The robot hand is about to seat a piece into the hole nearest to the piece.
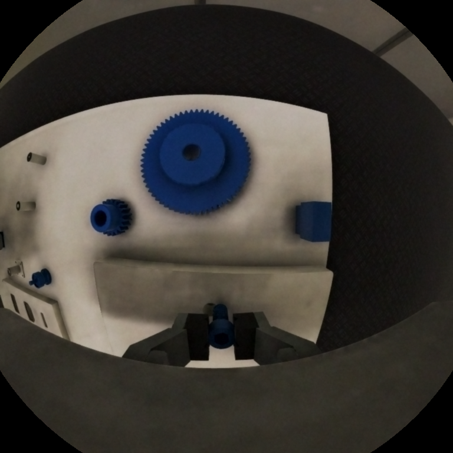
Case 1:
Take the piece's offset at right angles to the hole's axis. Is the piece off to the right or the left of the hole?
It's off to the right.
